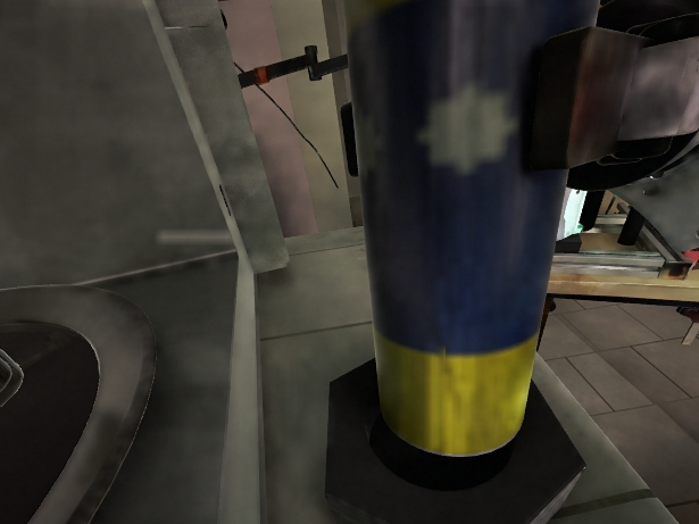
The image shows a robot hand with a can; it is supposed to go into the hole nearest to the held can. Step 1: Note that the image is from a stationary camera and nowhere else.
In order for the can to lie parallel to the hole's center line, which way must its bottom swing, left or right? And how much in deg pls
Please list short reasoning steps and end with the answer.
Bottom at [447, 401]
50 mm back along its center line: [451, 290]
If it were straight, that would be at [455, 303]
The difference has a component of 4.2 px left
At about 3.08 px/mm, that's 4.2 / 3.08 = 1.4 mm
Its top leans asin(1.4 / 50) = 2° that way, so its bottom points right
Answer: 2° left

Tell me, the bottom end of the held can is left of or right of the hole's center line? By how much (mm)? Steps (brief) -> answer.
Bottom at [447, 401], hole at [436, 416]
Gap along the axis ≈ 6.0 mm
Pushed straight in, it lands at [447, 410]
Its miss has a component of 9.8 px right
Scale that way ≈ 2.4 px/mm
Offset = 9.8 / 2.4 = 4.1 mm
Answer: 4.1 mm right

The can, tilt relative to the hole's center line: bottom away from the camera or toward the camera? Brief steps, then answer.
Bottom at [447, 401]
50 mm back along its center line: [451, 290]
If it were straight, that would be at [455, 303]
The difference has a component of 15.0 px away from the camera
At about 1.64 px/mm, that's 15.0 / 1.64 = 9.1 mm
Its top leans asin(9.1 / 50) = 10° that way, so its bottom points toward the camera
Answer: Toward

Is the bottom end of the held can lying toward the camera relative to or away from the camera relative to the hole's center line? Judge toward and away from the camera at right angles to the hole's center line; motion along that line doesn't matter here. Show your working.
Bottom at [447, 401], hole at [436, 416]
Gap along the axis ≈ 6.0 mm
Pushed straight in, it lands at [447, 410]
Its miss has a component of 6.7 px away from the camera
Scale that way ≈ 1.92 px/mm
Offset = 6.7 / 1.92 = 3.5 mm
Answer: Away

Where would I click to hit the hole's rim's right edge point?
[516, 426]

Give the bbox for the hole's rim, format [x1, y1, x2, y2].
[364, 364, 516, 490]
